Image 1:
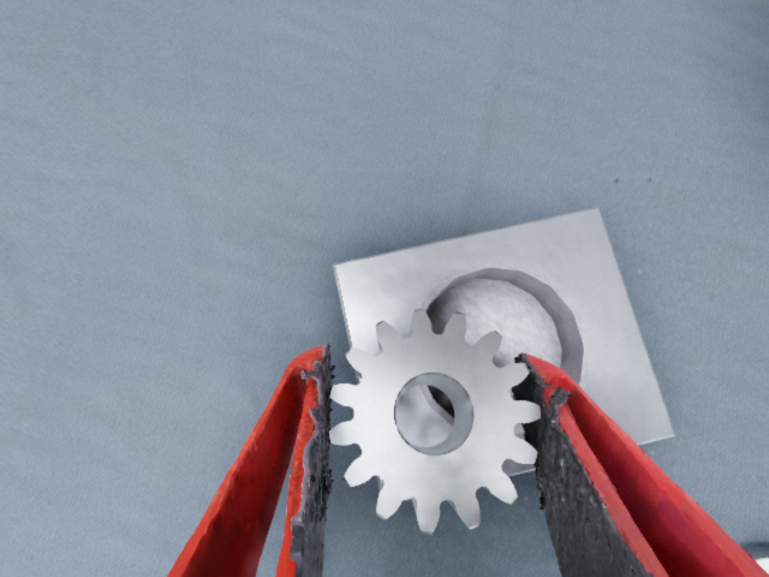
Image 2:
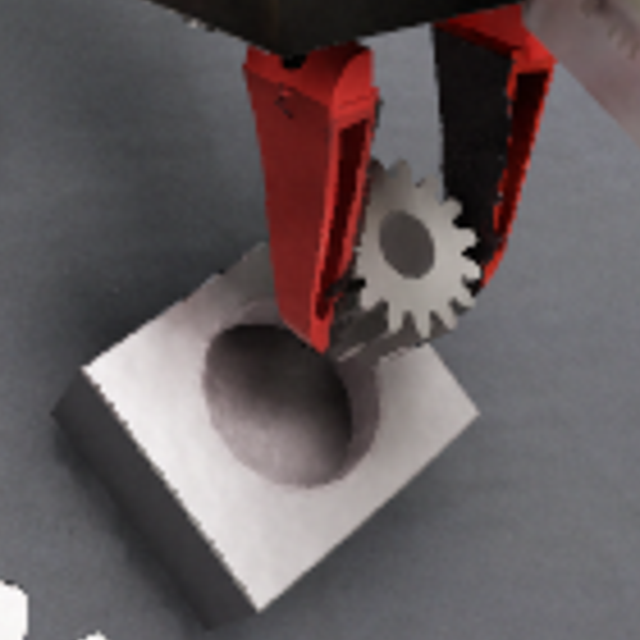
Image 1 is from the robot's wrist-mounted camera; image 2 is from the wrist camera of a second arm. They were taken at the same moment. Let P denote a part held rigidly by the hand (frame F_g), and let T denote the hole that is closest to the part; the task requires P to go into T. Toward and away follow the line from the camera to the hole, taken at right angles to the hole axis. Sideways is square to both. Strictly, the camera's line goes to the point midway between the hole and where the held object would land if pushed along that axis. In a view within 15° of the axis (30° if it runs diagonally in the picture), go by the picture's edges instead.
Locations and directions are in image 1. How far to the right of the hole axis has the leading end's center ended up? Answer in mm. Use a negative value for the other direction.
-22.8

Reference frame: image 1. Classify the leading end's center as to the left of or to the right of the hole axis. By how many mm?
22.8 mm left

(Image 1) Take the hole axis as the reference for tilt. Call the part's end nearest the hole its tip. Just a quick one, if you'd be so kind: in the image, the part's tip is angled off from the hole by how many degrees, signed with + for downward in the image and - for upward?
+6.9°

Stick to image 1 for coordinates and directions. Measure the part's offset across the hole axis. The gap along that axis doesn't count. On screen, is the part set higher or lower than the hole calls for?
lower

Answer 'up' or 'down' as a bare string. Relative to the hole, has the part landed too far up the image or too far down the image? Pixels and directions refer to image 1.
down

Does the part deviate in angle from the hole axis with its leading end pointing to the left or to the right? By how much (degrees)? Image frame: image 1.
1.2° right

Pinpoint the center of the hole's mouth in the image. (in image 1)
(500, 348)

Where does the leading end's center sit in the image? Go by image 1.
(424, 415)

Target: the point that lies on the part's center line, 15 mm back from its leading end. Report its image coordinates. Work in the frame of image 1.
(429, 414)

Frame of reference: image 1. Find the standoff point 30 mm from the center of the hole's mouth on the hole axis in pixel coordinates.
(537, 341)

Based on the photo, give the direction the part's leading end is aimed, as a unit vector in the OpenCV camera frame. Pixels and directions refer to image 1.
[0.02, 0.30, 0.95]

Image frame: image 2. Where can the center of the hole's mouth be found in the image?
(294, 391)

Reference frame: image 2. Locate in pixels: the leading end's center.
(351, 280)

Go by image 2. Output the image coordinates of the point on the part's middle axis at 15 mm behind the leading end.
(383, 260)

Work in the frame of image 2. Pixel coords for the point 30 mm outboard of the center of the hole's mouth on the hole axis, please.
(349, 344)

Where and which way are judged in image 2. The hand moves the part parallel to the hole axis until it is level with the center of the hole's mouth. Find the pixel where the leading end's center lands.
(333, 298)

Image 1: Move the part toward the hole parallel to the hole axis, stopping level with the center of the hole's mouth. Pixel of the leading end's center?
(421, 411)

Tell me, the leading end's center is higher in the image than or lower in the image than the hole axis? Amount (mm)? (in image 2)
10.3 mm higher

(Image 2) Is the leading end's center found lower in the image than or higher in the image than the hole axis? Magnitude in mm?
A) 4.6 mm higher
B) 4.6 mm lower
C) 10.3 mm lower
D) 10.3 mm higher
D

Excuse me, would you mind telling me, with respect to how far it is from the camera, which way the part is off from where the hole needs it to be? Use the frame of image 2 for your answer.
Too far from the camera

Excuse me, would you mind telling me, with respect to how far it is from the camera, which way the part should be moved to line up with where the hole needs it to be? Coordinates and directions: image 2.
Nearer the camera
